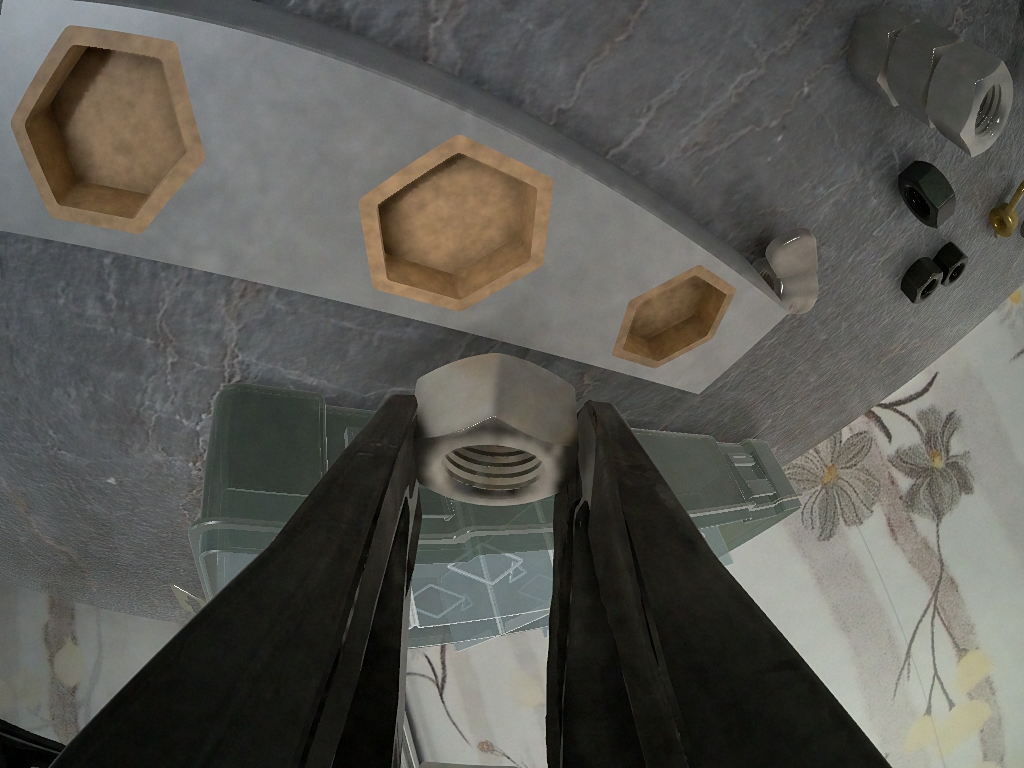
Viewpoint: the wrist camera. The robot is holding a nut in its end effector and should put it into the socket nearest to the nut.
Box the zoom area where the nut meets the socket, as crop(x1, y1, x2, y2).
crop(220, 10, 770, 560)
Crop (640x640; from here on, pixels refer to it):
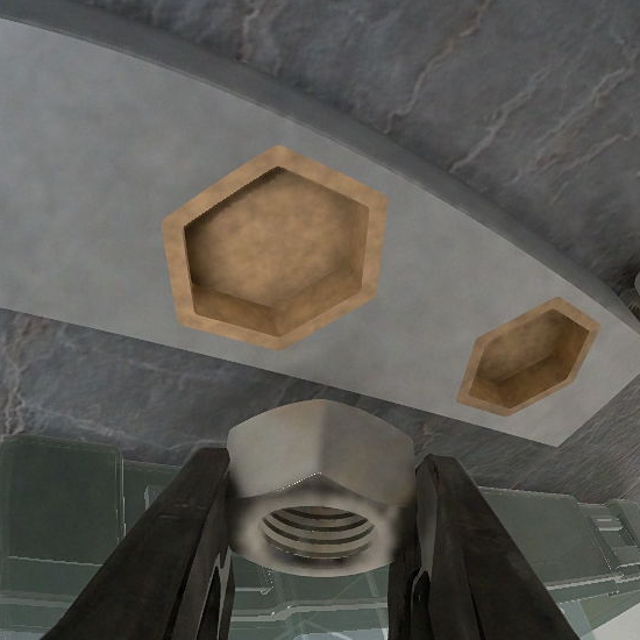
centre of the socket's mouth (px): (278, 260)
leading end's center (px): (320, 457)
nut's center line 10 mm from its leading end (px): (316, 520)
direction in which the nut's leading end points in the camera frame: [0.02, -0.79, 0.62]
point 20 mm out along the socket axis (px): (308, 357)

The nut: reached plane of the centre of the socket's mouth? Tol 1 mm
no
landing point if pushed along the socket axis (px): (290, 351)

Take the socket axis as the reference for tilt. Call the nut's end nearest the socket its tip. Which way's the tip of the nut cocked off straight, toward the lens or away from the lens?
Away

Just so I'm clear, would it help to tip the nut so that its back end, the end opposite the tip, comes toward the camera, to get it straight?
No

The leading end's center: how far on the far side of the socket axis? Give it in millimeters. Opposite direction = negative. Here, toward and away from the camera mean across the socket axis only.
17.9

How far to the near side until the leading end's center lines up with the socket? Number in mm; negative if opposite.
17.9

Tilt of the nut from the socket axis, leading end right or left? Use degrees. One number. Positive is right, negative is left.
16

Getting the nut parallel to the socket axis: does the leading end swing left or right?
left
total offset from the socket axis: 18.0 mm
